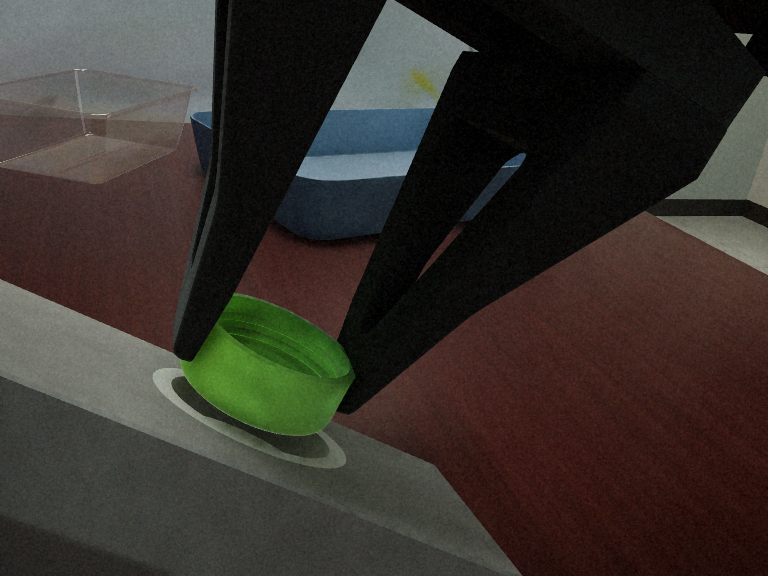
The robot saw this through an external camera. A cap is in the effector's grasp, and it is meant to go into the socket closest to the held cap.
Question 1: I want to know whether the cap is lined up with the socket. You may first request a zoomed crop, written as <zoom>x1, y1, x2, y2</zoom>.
<zoom>80, 250, 390, 560</zoom>
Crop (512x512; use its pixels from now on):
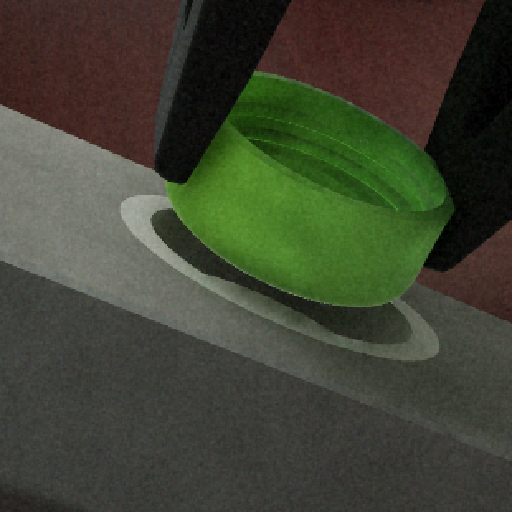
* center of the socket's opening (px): [284, 273]
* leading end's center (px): [287, 232]
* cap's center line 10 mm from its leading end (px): [325, 160]
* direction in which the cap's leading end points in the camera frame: [-0.47, 0.85, 0.23]
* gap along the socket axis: 4.0 mm
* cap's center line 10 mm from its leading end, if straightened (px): [325, 154]
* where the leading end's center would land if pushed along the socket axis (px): [271, 264]
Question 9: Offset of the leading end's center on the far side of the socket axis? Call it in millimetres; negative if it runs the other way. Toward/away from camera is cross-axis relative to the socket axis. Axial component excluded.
1.3
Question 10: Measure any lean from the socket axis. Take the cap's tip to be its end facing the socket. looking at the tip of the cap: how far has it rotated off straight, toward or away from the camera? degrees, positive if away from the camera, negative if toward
+12.5°
